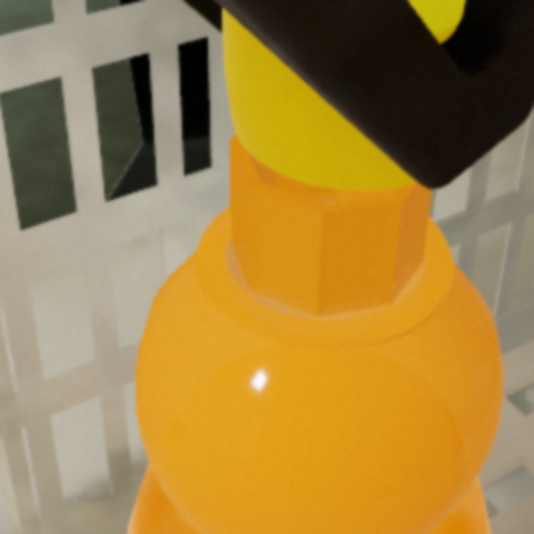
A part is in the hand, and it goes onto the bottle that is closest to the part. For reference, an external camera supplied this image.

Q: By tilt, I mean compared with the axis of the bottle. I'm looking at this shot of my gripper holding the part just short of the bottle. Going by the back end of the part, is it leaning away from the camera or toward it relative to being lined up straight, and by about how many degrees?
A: Toward the camera, 2.2°
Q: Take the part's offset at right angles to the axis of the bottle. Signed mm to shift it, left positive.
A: 2.4 mm
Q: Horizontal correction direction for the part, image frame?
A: left
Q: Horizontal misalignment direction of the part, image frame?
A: right
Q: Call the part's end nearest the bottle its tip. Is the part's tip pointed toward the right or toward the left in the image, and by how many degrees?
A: Toward the right, 2.7°
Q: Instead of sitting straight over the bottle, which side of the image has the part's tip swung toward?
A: Right
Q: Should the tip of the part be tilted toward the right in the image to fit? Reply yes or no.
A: no
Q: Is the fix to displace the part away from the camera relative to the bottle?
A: No
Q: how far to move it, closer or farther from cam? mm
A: closer, 0.9 mm
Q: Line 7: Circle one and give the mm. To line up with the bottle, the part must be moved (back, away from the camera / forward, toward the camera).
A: Forward, toward the camera, 0.9 mm
